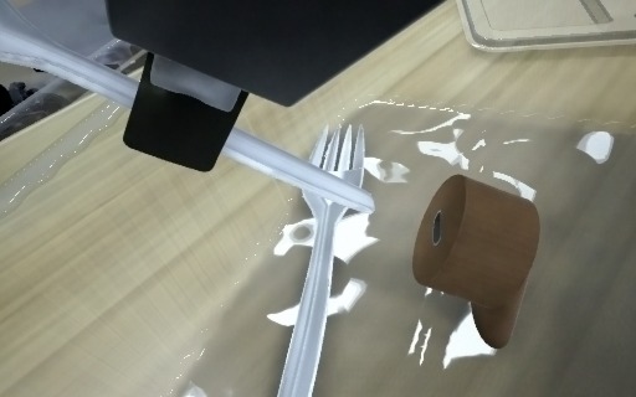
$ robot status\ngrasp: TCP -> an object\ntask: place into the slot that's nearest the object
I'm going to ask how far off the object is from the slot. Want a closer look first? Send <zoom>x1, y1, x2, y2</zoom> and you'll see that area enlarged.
<zoom>250, 70, 510, 330</zoom>
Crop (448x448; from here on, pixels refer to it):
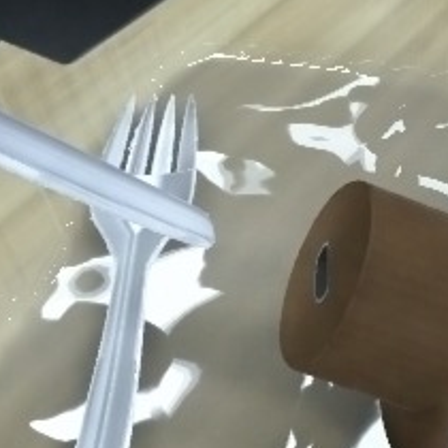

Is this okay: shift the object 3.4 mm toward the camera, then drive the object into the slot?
Not yet. Swing the object's back end 3° down in the image and 21° away from the camera, pivoting on its leading end. Then make that move, and push it straight in.

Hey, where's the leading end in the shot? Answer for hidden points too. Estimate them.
[212, 234]

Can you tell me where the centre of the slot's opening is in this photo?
[321, 273]

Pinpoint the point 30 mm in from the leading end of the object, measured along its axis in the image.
[63, 171]

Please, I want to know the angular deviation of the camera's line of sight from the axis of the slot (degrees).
71°

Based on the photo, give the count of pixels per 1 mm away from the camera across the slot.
1.9

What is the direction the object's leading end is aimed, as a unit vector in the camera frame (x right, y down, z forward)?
[0.84, 0.34, 0.43]

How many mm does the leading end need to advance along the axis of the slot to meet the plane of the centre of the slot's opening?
19.6 mm

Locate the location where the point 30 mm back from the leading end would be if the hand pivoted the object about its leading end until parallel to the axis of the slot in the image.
[49, 175]

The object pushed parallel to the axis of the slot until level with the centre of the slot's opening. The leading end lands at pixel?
[315, 271]

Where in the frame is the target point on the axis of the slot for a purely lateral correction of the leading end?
[215, 235]
